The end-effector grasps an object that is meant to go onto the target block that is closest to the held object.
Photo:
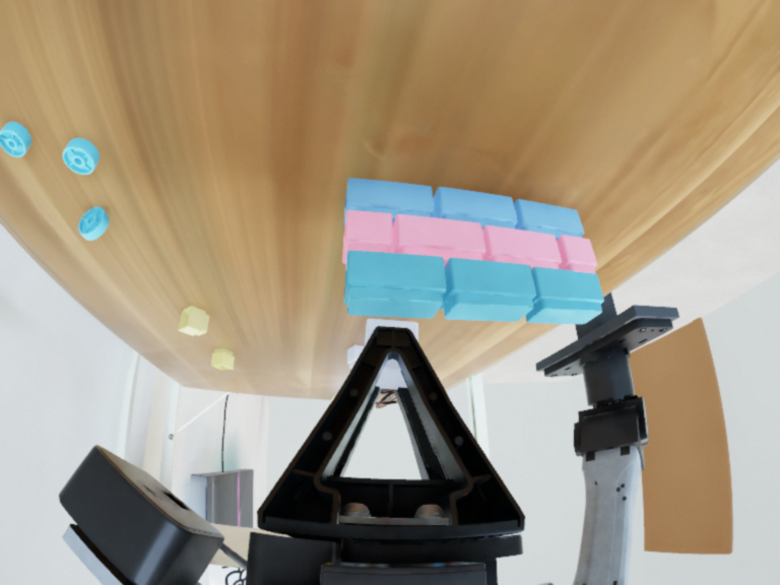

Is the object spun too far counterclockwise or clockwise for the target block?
Counterclockwise

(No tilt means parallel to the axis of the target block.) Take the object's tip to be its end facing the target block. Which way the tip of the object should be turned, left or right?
It should be turned to the left.

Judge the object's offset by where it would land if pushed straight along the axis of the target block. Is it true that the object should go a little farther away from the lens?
No

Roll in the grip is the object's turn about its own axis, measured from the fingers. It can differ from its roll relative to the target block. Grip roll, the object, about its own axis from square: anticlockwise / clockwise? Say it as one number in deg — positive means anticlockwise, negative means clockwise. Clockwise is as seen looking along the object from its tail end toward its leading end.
0

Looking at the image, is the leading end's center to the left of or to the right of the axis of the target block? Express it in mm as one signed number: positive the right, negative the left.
-2

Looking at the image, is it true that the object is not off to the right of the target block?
Yes

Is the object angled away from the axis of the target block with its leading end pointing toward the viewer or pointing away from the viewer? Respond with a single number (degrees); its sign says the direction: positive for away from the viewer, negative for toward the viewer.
14

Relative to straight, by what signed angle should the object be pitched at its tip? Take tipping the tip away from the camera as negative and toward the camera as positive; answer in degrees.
+14°
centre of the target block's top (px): (393, 309)
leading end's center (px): (390, 334)
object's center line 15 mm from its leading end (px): (389, 366)
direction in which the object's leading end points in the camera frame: [0.03, -0.76, 0.64]

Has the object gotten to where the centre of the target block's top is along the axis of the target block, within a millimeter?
no
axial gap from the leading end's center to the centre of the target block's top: 9 mm
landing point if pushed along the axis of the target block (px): (390, 313)
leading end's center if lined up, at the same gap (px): (394, 330)
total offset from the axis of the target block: 4 mm
